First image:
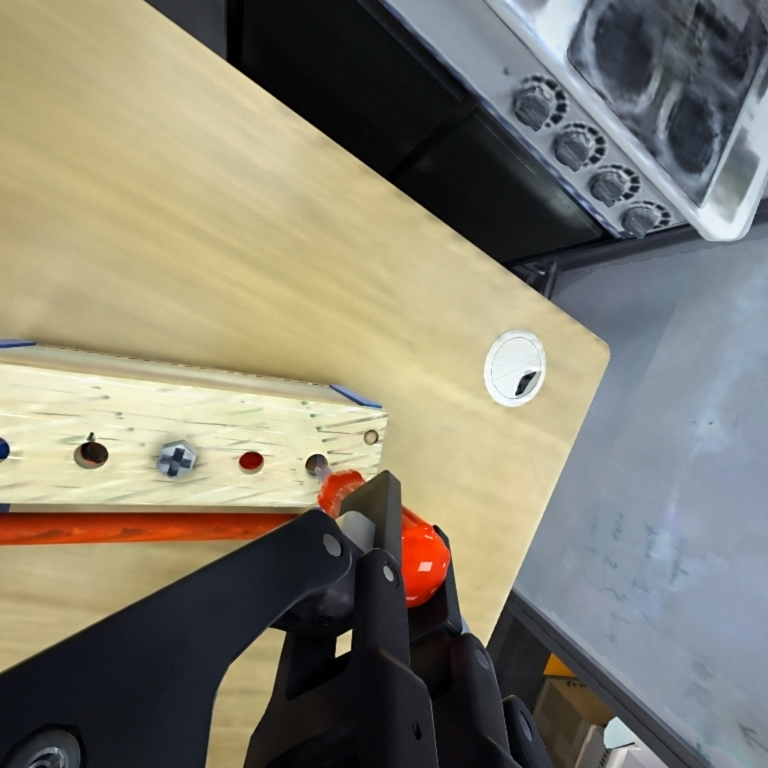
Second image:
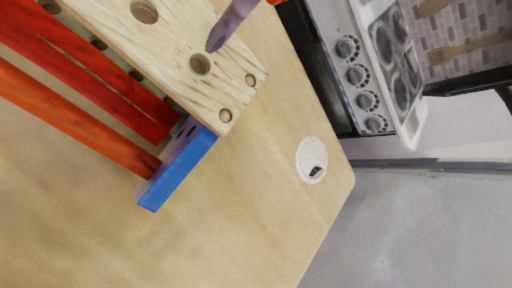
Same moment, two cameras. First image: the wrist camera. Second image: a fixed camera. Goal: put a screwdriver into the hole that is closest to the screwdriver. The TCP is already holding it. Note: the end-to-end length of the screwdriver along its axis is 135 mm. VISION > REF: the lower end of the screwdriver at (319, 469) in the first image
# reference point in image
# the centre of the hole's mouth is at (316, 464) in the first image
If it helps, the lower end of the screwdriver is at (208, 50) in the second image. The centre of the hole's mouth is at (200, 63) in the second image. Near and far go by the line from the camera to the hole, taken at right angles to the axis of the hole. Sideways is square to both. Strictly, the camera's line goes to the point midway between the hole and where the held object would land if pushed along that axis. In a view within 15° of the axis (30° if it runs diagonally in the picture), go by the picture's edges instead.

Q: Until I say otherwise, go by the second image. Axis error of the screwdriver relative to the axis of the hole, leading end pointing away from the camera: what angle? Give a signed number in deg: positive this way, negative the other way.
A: -7.5

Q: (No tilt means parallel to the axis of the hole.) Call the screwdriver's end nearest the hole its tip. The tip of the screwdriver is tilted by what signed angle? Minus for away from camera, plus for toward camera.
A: +7.5°

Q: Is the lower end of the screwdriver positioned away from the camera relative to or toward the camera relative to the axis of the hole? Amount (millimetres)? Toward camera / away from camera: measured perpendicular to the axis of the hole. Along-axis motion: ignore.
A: 2.2 mm away

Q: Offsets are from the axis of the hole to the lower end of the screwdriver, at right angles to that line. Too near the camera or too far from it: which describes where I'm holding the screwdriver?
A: Too far from it.

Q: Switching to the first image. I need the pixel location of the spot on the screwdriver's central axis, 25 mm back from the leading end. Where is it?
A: (328, 478)

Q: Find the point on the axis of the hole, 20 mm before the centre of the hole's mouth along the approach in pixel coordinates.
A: (323, 475)

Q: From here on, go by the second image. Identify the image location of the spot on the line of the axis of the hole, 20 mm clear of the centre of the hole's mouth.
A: (211, 50)

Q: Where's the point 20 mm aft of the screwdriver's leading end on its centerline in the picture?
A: (223, 30)

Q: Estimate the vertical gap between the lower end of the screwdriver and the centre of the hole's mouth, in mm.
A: 14.4

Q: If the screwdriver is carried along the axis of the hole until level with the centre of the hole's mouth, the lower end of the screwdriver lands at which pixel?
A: (200, 59)

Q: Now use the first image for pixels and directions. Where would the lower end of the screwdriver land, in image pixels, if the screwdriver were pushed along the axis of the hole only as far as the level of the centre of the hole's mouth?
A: (314, 461)
